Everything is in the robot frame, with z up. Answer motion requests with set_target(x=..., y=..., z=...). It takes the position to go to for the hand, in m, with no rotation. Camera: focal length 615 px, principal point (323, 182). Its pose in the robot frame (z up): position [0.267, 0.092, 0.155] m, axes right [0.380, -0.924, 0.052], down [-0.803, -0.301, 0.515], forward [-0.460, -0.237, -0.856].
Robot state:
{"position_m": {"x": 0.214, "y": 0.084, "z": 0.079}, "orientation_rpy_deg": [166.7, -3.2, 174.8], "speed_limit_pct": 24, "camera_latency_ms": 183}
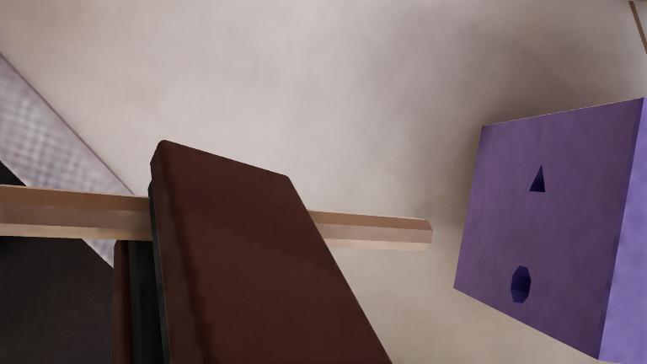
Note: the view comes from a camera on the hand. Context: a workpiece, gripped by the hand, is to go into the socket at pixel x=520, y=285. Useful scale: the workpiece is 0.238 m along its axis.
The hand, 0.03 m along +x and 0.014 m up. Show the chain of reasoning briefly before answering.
Now at {"x": 0.214, "y": 0.084, "z": 0.079}
Move by {"x": 0.030, "y": 0.000, "z": 0.014}
x: 0.214 + 0.030 = 0.244
y: 0.084 + 0.000 = 0.084
z: 0.079 + 0.014 = 0.093
So: set_target(x=0.244, y=0.084, z=0.093)
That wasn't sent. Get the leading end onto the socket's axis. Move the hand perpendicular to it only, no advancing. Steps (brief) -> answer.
Now at {"x": 0.214, "y": 0.084, "z": 0.079}
Move by {"x": -0.010, "y": -0.002, "z": -0.002}
x: 0.214 - 0.010 = 0.204
y: 0.084 - 0.002 = 0.082
z: 0.079 - 0.002 = 0.077
So: set_target(x=0.204, y=0.082, z=0.077)
